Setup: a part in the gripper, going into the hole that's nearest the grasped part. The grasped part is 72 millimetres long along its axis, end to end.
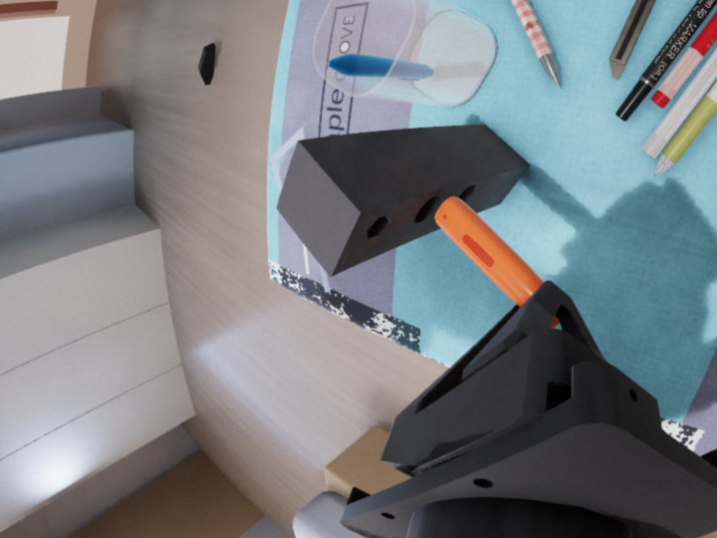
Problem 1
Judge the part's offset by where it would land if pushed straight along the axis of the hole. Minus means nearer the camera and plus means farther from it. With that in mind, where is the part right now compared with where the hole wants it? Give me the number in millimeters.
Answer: -3.4 mm

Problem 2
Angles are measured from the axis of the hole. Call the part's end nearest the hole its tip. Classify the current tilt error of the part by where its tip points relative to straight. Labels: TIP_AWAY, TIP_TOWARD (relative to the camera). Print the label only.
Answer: TIP_AWAY

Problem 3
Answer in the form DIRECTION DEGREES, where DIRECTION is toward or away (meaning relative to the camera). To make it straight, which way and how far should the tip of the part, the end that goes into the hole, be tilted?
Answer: toward 5

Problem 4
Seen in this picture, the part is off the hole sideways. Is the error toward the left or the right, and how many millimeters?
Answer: Toward the right, 6.3 mm
